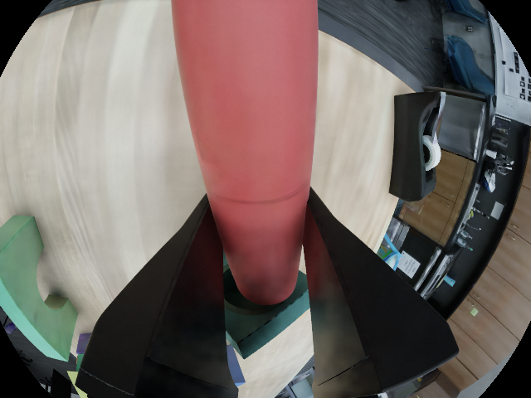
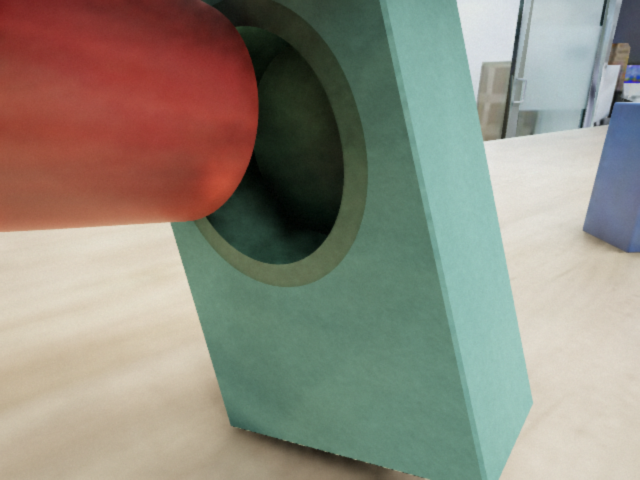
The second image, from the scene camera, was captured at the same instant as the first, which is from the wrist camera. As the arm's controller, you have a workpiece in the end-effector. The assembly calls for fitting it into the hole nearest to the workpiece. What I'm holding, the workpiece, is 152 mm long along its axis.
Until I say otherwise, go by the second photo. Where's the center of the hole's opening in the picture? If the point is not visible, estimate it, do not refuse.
(250, 153)
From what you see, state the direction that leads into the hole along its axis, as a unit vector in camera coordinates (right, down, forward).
[0.60, -0.26, 0.75]
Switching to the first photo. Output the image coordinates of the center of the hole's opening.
(250, 283)
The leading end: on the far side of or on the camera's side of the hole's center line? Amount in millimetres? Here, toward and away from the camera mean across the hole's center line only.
Camera's side, 4.4 mm
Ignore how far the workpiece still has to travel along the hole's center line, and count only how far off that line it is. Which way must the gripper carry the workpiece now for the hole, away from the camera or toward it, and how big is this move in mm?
Away from the camera, 4.4 mm.
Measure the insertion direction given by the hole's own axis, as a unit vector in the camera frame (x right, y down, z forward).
[0.05, 0.90, 0.44]
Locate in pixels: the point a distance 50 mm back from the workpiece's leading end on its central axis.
(261, 225)
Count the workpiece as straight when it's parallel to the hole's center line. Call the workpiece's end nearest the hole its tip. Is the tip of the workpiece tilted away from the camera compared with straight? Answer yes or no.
yes
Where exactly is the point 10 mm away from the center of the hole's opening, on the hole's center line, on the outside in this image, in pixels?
(248, 273)
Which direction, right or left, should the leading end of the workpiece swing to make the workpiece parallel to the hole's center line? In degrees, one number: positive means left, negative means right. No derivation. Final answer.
1
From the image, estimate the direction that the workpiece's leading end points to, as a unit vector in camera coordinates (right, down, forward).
[0.04, 0.77, 0.64]
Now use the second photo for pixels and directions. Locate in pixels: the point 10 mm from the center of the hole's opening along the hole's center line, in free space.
(208, 159)
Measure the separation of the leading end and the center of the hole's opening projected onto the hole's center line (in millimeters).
8.6 mm
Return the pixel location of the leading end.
(179, 114)
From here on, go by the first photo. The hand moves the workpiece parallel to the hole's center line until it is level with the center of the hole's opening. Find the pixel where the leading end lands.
(266, 286)
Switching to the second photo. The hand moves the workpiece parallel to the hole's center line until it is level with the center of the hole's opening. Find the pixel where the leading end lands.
(216, 112)
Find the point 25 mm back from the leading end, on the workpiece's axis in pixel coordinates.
(31, 81)
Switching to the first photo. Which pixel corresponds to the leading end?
(265, 278)
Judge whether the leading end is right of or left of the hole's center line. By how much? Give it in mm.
Right, 10.5 mm
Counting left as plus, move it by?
10.5 mm
